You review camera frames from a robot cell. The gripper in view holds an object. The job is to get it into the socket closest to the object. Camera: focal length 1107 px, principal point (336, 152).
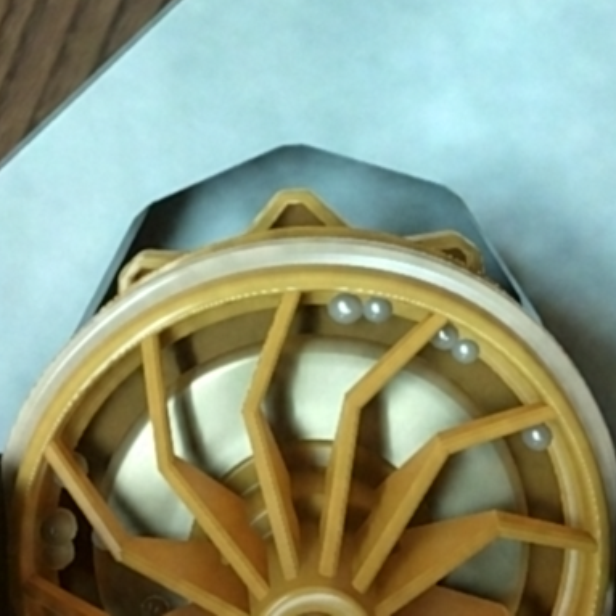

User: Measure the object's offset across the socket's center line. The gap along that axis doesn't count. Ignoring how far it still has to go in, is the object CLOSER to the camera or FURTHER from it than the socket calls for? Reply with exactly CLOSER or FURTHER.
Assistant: FURTHER
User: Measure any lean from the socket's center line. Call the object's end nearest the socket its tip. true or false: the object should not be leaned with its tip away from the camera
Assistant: false
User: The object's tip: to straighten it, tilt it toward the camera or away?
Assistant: Away, by 4°.
